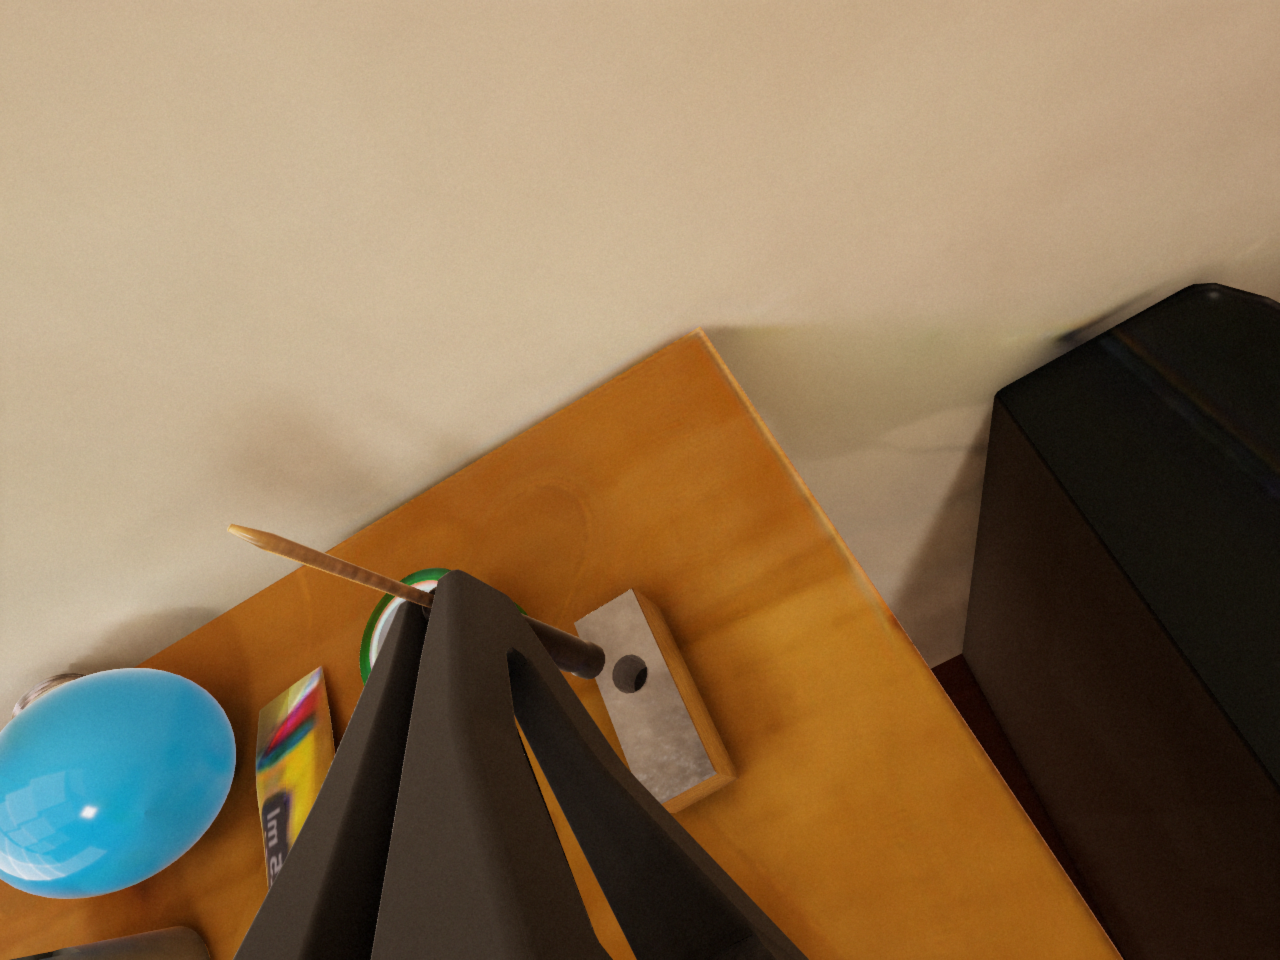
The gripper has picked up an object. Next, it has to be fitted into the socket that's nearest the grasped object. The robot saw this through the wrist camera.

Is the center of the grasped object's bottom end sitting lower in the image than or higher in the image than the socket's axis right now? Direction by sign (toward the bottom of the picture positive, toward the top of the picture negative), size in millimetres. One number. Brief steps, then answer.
Leading end at [591, 661], socket at [629, 673]
Gap along the axis ≈ 19.1 mm
Pushed straight in, it lands at [627, 678]
Its miss has a component of 5.1 px toward the bottom of the picture
Scale that way ≈ 4.48 px/mm
Offset = 5.1 / 4.48 = 1.1 mm
So: 1.1

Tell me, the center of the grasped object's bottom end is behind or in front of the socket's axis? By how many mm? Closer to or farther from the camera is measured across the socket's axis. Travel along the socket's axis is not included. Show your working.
Leading end at [591, 661], socket at [629, 673]
Gap along the axis ≈ 19.1 mm
Pushed straight in, it lands at [627, 678]
Its miss has a component of 0.5 px away from the viewer
Scale that way ≈ 3.94 px/mm
Offset = 0.5 / 3.94 = 0.1 mm
So: 0.1 mm behind

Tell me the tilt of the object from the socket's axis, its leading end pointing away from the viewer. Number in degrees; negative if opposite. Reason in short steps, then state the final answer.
Leading end at [591, 661]
50 mm back along its center line: [416, 595]
If it were straight, that would be at [444, 594]
The difference has a component of 25.8 px away from the viewer
At about 5.1 px/mm, that's 25.8 / 5.1 = 5.1 mm
Its rear end leans asin(5.1 / 50) = 6° that way, so its leading end points toward the viewer
So: -6

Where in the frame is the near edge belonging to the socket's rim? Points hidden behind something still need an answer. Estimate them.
[645, 681]

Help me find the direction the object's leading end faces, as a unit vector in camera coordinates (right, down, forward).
[0.47, 0.41, 0.78]

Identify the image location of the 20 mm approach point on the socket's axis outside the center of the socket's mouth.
[592, 656]
